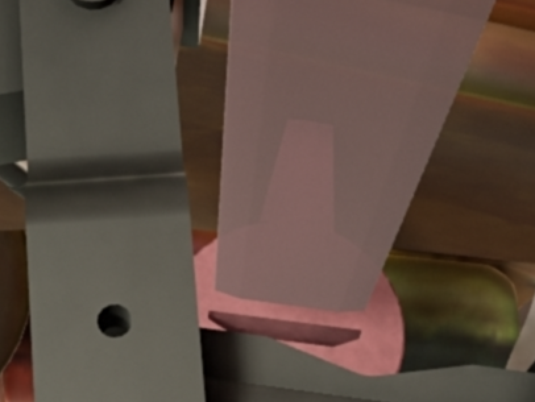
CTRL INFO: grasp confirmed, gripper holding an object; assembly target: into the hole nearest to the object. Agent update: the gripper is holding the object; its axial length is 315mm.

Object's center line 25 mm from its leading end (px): (296, 270)
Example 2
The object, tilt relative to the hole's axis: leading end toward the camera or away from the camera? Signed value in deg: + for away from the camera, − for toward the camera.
5.3
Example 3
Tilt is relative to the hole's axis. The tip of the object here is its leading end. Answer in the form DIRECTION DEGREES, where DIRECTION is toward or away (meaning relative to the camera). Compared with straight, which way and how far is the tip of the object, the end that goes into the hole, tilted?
away 5.3
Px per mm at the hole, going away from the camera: 3.8
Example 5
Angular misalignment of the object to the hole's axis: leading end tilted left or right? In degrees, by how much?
1.2 degrees left
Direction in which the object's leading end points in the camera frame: [-0.01, 0.24, 0.97]
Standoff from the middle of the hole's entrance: 30 mm
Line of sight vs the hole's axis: 19.9 degrees
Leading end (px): (289, 301)
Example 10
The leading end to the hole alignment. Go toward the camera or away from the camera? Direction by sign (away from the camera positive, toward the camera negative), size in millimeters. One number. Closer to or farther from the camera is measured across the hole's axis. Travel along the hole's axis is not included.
3
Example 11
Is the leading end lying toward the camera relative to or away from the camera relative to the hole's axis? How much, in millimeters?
3 mm toward
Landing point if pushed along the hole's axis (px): (282, 343)
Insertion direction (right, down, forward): [-0.01, 0.33, 0.94]
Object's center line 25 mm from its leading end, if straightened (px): (295, 260)
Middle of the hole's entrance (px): (283, 330)
